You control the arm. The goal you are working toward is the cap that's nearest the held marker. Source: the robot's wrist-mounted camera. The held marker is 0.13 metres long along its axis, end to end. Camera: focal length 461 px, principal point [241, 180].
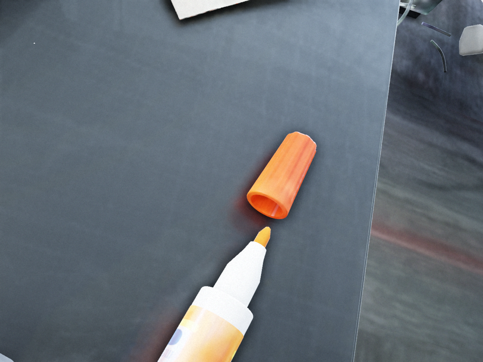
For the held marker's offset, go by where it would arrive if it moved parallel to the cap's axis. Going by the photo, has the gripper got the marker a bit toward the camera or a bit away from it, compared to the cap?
A bit toward the camera, 7.4 mm.
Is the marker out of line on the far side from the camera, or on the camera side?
On the camera side, 7.4 mm.
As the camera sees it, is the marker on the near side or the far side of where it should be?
the near side
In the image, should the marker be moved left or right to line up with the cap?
Left
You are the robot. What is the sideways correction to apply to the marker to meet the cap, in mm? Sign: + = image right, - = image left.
-3.7 mm
